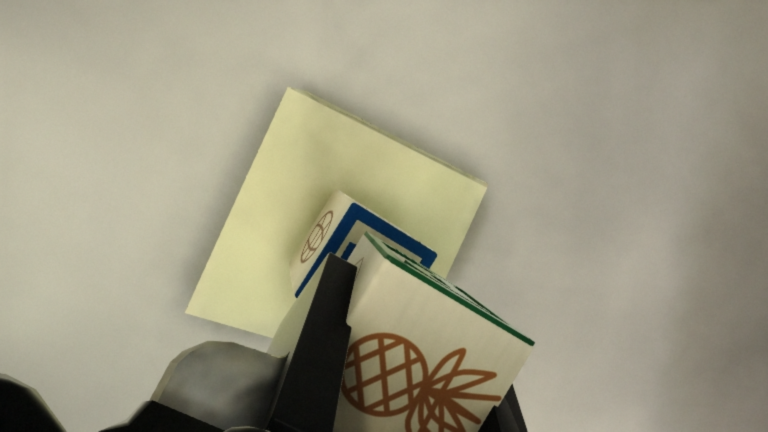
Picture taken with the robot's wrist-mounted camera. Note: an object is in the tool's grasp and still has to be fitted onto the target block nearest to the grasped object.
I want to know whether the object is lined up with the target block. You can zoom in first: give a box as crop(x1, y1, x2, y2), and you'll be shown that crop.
crop(290, 120, 590, 420)
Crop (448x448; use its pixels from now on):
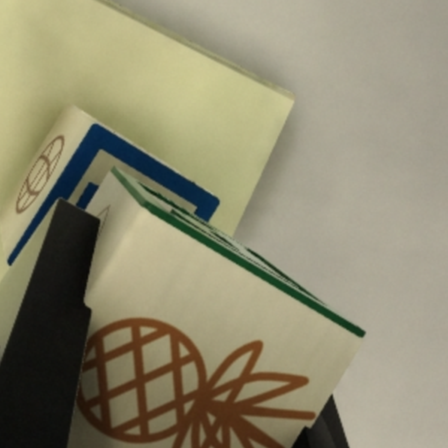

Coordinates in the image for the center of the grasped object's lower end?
[142, 295]

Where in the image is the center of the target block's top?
[118, 231]

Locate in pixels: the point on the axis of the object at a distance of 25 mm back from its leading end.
[180, 371]

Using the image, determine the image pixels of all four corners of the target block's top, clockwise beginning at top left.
[94, 120], [223, 199], [140, 331], [4, 265]

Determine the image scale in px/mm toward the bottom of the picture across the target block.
5.2

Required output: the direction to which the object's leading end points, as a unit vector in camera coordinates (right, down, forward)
[-0.16, -0.09, 0.98]

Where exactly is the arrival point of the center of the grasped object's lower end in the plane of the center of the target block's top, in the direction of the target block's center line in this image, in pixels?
[114, 252]

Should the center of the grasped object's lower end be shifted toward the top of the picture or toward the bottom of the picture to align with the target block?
Up

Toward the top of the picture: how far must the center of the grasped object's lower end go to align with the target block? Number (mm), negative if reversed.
4

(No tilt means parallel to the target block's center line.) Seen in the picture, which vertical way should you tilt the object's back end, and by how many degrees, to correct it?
Down, 6°

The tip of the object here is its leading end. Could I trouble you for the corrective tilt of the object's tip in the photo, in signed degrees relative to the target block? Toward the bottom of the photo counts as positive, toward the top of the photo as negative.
-6°

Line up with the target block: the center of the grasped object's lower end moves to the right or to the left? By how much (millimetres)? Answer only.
Right, 1 mm

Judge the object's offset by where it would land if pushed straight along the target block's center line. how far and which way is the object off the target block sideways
1 mm left

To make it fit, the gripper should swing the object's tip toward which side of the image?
Left
